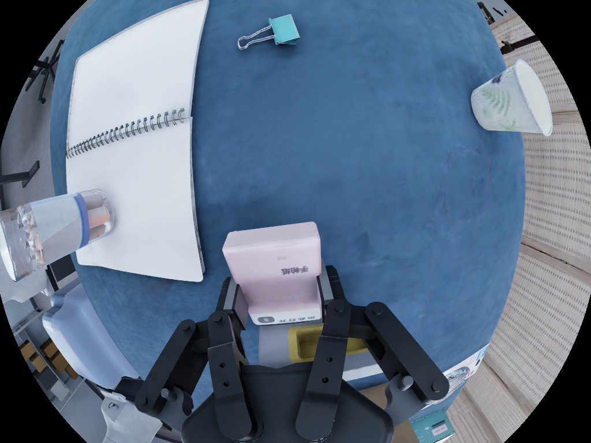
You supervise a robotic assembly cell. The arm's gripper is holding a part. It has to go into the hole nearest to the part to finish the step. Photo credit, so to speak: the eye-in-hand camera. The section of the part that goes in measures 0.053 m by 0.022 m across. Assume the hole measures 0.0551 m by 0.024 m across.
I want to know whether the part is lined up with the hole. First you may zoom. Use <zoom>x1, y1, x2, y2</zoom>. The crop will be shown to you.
<zoom>170, 140, 410, 380</zoom>
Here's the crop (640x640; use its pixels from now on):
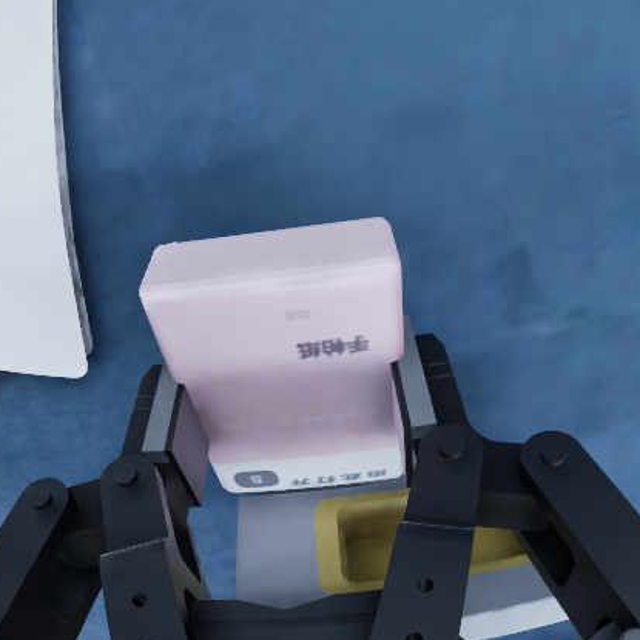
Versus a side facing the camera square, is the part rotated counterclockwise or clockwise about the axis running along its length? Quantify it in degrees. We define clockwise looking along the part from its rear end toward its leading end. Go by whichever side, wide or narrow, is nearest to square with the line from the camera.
10° clockwise
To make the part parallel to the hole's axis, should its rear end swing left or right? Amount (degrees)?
0°
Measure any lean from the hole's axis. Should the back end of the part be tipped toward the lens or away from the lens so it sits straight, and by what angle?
Toward the lens, 5°
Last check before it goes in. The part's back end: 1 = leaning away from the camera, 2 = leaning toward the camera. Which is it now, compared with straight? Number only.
1
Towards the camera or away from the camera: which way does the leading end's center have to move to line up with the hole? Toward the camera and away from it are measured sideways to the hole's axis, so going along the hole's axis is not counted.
Towards
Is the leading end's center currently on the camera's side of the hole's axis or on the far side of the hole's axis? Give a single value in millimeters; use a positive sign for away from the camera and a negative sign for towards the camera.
+27
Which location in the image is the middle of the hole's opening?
(441, 529)
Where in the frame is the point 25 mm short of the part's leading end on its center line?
(300, 407)
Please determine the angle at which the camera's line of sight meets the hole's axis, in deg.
23
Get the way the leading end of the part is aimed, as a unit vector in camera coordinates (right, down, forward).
[0.12, 0.86, 0.49]
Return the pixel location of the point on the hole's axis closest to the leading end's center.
(441, 528)
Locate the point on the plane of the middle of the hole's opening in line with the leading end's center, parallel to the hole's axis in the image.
(314, 463)
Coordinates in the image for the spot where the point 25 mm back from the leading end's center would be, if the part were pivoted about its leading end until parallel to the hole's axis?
(301, 413)
